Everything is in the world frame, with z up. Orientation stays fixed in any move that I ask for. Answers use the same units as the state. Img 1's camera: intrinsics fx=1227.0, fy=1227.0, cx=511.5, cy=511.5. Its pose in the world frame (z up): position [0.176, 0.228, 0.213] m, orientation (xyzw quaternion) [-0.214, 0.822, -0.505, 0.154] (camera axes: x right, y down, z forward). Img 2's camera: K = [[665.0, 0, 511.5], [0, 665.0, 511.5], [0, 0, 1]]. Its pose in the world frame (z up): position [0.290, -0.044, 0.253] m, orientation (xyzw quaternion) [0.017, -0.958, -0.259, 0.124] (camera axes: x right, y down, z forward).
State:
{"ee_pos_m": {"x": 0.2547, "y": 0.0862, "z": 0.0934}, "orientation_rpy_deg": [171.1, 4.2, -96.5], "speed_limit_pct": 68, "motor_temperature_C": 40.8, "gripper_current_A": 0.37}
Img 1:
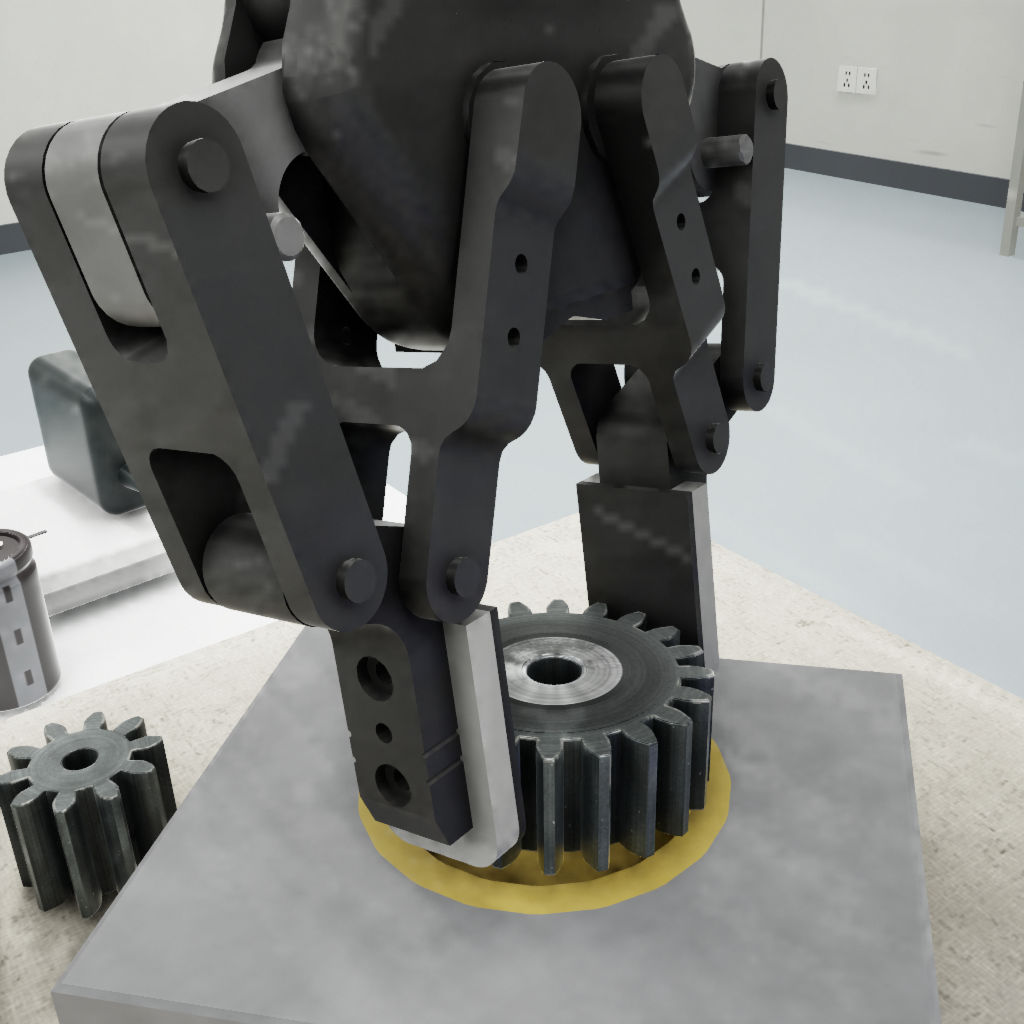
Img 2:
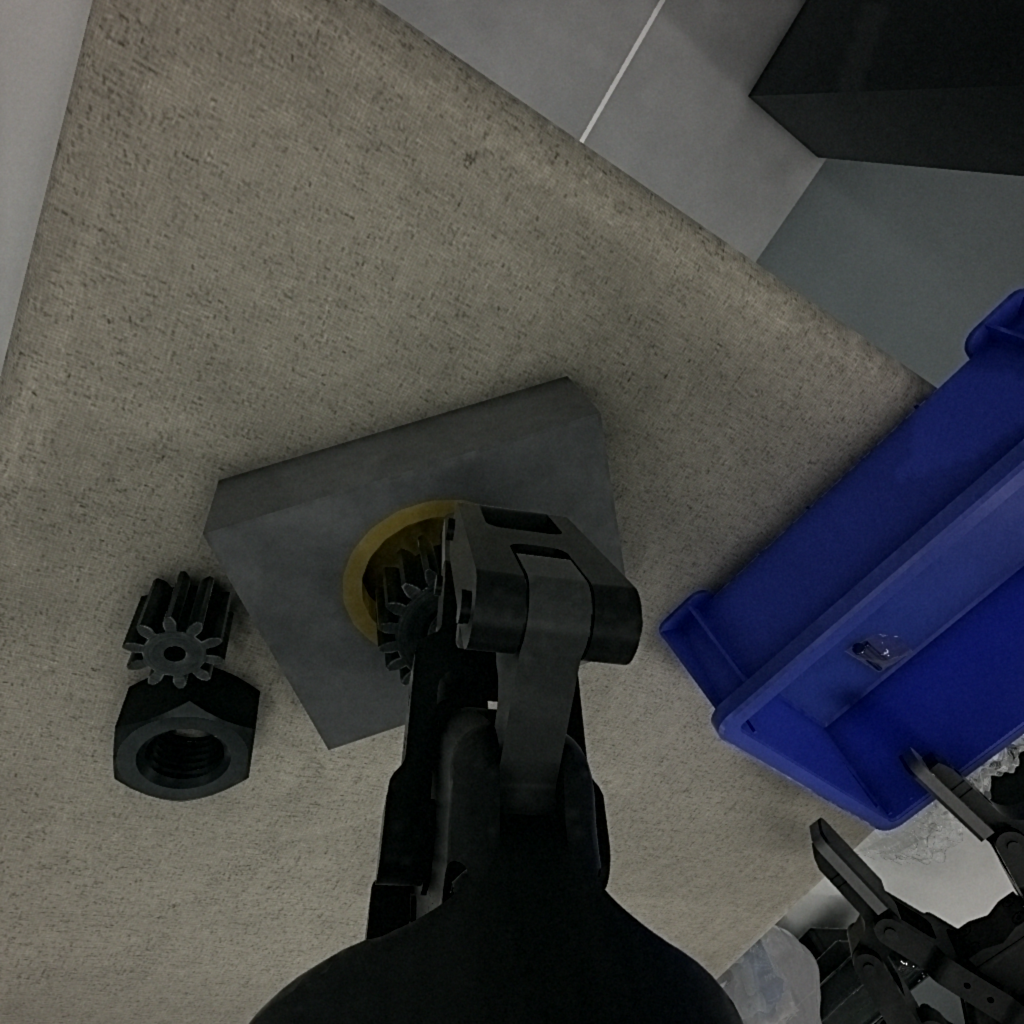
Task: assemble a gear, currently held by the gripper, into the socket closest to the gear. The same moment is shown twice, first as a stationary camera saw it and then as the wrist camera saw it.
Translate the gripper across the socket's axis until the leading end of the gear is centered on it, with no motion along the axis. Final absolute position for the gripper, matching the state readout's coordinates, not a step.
{"x": 0.2583, "y": 0.0839, "z": 0.0934}
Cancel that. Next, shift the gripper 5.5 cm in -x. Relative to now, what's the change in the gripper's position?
{"x": -0.0550, "y": 0.0000, "z": 0.0000}
